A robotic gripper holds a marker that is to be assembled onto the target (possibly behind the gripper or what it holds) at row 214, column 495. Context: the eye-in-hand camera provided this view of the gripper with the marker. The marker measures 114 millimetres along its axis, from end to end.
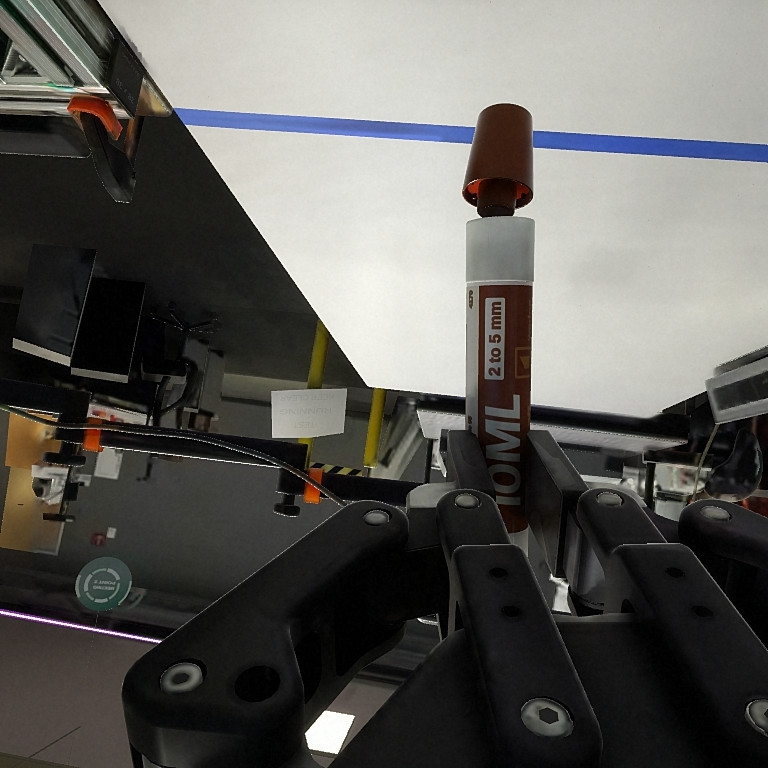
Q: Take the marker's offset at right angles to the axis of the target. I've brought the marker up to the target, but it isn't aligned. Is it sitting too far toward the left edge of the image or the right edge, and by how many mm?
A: The right edge, 1.5 mm
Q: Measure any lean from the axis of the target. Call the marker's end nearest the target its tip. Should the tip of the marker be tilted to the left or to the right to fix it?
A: The tip should be tilted to the right.
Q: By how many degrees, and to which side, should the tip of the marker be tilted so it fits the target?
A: 5° to the right
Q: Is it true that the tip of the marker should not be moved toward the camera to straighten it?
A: Yes
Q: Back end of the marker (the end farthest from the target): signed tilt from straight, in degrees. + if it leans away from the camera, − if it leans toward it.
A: 17°
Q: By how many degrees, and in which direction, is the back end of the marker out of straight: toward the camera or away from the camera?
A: 17°, away from the camera
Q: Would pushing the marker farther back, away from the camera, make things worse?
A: No
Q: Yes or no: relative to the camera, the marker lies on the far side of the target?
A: No
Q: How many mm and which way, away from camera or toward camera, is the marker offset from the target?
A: 2.5 mm toward the camera.
